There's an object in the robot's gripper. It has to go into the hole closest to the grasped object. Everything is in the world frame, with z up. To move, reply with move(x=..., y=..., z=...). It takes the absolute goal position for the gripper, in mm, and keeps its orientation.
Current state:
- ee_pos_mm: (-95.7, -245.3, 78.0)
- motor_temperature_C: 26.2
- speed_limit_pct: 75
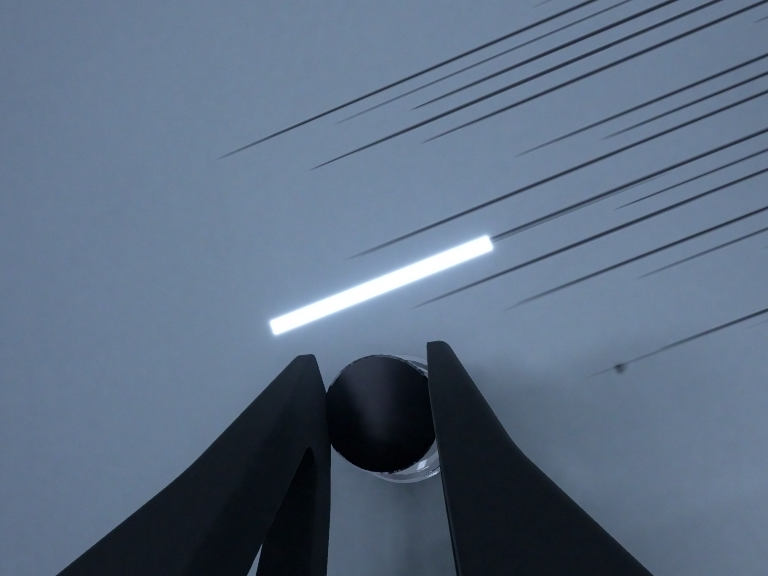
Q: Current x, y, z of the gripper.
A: (-95.7, -245.3, 78.0)

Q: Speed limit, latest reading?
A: 75%

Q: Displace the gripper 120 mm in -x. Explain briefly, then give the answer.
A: Now at (-95.7, -245.3, 78.0)
Move by (-120.0, 0.0, 0.0)
x: -95.7 - 120.0 = -215.7
y: -245.3 + 0.0 = -245.3
z: 78.0 + 0.0 = 78.0
So: move(x=-215.7, y=-245.3, z=78.0)
